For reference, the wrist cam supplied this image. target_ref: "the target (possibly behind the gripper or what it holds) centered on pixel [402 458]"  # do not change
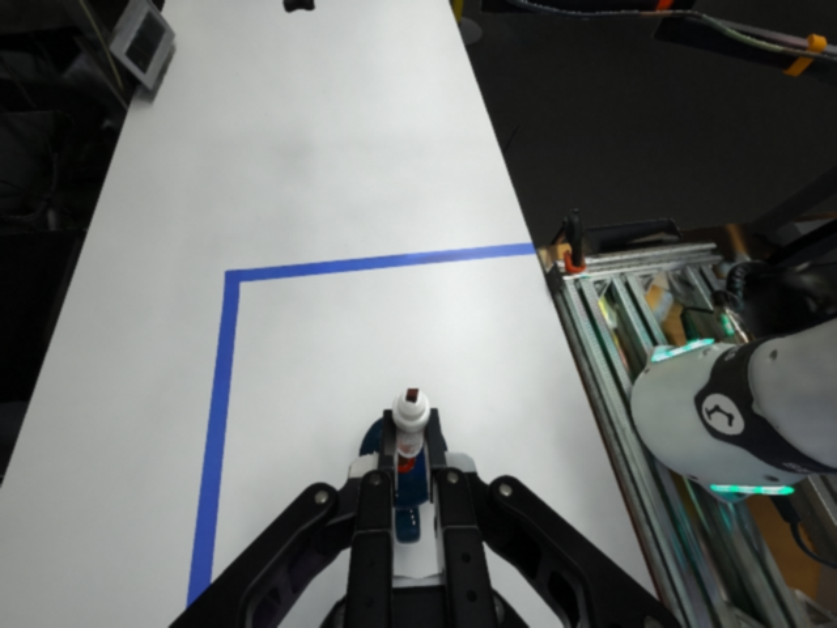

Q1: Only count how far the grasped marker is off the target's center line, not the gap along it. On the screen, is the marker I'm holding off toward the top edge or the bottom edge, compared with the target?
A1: top
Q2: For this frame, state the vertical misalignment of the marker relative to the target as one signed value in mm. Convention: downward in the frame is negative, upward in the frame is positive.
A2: +9.3 mm
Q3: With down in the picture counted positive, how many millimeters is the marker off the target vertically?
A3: -9.3 mm
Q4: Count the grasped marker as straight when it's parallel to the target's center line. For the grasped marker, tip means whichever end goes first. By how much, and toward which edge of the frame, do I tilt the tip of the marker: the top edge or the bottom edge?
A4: 7.7° toward the top edge
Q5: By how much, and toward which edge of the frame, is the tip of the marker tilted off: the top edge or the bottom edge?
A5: 7.7° toward the bottom edge
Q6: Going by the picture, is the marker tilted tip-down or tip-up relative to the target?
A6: tip-down
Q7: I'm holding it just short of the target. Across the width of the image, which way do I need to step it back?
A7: To the left.
